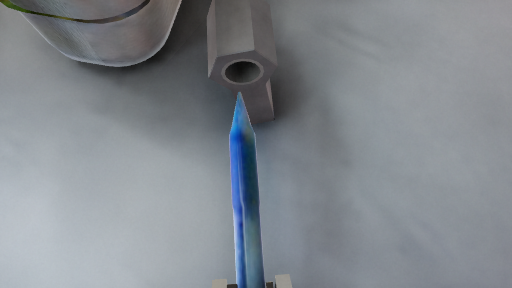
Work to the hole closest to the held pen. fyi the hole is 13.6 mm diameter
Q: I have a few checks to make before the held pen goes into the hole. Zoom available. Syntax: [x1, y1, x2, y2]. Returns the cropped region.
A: [150, 10, 310, 170]
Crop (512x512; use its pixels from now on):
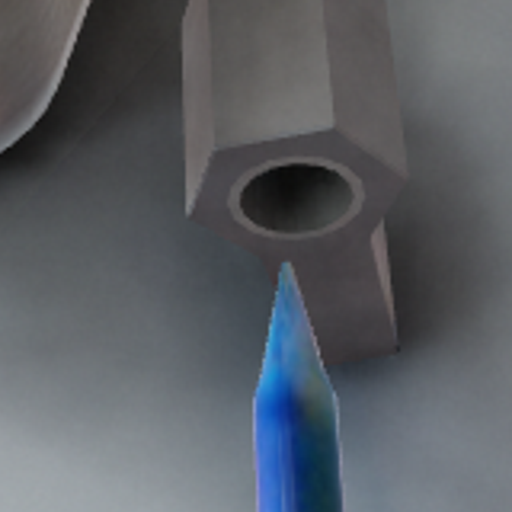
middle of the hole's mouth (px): (296, 199)
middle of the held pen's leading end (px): (286, 264)
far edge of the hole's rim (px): (298, 232)
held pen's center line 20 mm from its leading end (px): (296, 414)
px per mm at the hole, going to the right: 8.3
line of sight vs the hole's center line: 54 deg
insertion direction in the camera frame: [-0.08, -0.90, 0.42]
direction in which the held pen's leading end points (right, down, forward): [-0.08, -0.91, 0.41]
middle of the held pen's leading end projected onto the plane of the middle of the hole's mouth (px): (282, 212)
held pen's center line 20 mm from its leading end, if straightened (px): (297, 413)
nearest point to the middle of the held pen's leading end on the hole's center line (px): (300, 251)

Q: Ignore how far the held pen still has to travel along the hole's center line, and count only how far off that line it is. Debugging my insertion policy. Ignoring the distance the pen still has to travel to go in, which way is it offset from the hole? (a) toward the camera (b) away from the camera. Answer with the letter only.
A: b

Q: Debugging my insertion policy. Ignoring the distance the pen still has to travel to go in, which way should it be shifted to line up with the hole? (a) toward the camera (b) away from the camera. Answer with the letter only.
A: a

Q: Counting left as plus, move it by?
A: -1.8 mm

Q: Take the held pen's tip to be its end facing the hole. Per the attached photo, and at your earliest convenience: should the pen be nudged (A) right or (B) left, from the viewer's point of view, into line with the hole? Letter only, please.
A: A
